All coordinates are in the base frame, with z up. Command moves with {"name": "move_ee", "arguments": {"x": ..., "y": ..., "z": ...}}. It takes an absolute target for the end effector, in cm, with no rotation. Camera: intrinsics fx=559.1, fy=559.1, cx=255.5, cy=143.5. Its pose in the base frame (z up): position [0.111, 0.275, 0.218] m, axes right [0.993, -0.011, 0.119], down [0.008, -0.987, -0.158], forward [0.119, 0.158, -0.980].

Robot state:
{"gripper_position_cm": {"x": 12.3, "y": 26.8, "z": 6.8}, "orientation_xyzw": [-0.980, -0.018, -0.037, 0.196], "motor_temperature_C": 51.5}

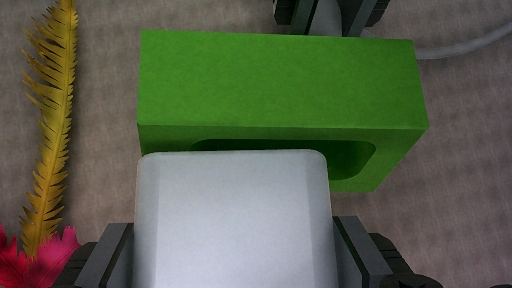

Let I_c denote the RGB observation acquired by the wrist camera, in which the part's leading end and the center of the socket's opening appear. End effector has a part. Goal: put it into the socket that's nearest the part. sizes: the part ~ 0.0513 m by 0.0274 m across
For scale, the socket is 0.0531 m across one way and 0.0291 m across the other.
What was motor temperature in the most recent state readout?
51.5 C

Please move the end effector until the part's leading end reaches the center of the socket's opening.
{"name": "move_ee", "arguments": {"x": 13.7, "y": 27.0, "z": 6.5}}

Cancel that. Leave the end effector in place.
{"name": "move_ee", "arguments": {"x": 12.3, "y": 26.8, "z": 6.8}}
